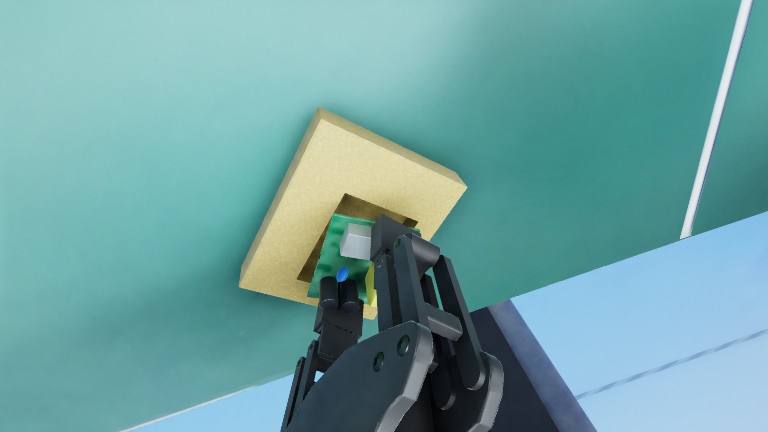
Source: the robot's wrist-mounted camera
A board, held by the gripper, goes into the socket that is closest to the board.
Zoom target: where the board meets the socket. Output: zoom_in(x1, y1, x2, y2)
zoom_in(270, 80, 480, 290)
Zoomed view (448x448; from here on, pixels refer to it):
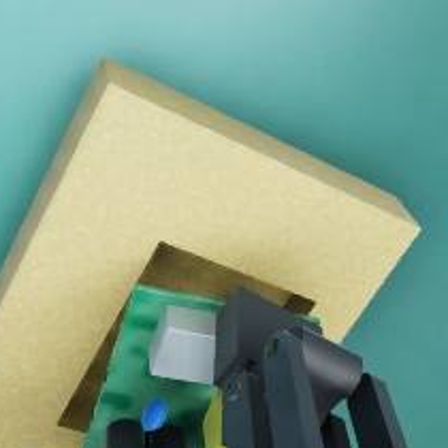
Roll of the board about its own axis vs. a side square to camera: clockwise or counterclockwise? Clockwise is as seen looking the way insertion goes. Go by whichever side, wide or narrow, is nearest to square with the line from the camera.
Clockwise
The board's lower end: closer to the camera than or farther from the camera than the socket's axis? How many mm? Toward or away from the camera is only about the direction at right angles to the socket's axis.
Closer, 0.3 mm
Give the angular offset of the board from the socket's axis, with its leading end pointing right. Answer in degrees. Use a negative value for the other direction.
6
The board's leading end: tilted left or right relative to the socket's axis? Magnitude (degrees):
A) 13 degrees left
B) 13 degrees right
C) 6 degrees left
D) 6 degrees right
D
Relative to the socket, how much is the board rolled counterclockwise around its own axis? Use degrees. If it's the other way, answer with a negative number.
12
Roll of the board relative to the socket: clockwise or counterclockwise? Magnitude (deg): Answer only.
Counterclockwise, 12 degrees
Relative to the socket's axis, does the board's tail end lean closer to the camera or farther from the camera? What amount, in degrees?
Farther, 5 degrees
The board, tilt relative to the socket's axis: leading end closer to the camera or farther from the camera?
Closer
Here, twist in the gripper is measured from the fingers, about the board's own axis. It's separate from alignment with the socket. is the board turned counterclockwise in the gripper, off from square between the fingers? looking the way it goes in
yes
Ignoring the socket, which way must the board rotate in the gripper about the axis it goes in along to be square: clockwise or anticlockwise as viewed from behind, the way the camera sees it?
clockwise
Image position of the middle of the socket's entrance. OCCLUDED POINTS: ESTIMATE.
(185, 364)
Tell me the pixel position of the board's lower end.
(193, 391)
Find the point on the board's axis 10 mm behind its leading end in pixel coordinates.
(197, 429)
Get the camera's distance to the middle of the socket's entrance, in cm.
17.6 cm
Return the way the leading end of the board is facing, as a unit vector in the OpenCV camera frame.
[-0.12, -0.62, 0.78]
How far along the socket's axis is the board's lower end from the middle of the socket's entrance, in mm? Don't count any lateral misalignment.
9.4 mm
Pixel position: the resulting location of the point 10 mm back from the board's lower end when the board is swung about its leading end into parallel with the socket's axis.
(201, 425)
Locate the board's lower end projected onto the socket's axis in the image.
(192, 393)
